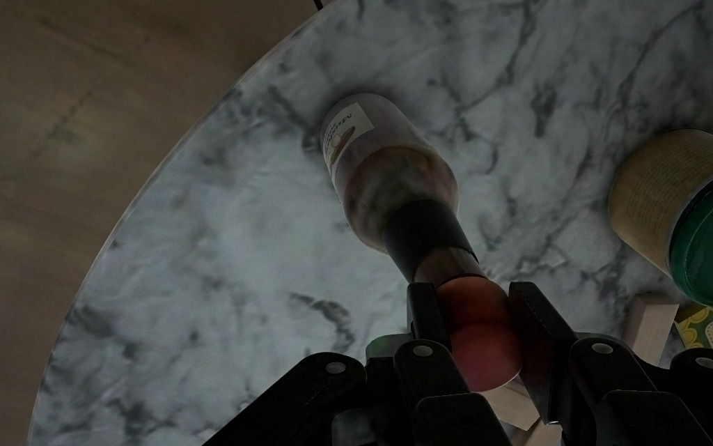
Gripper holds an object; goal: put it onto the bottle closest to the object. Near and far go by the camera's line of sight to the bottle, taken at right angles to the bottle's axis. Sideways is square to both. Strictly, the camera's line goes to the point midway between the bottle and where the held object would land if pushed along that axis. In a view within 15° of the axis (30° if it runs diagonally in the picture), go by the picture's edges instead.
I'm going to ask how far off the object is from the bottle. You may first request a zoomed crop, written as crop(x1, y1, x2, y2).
crop(370, 250, 500, 380)
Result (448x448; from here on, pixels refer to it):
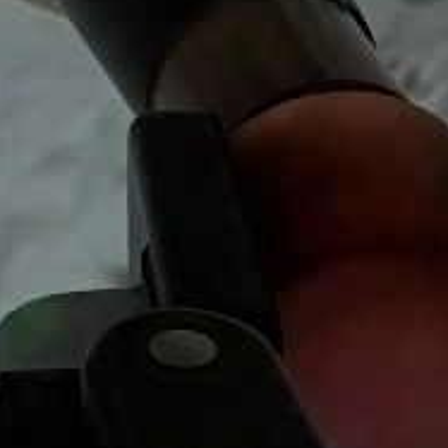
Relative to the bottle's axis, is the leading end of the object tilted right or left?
right
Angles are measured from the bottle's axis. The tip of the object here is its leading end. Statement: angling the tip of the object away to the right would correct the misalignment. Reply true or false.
false
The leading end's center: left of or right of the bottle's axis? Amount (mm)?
left, 0.3 mm
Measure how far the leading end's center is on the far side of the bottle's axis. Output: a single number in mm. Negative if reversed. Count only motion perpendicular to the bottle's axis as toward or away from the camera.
-0.3
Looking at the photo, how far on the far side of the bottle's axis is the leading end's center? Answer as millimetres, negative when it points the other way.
-0.3
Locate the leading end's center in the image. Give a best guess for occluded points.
[333, 215]
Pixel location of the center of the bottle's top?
[321, 188]
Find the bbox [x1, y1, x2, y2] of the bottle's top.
[201, 81, 438, 291]
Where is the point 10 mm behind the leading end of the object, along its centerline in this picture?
[353, 292]
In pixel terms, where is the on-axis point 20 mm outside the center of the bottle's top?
[405, 330]
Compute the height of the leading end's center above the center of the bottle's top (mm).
4.3 mm
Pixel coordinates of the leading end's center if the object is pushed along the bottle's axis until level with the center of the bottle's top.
[317, 187]
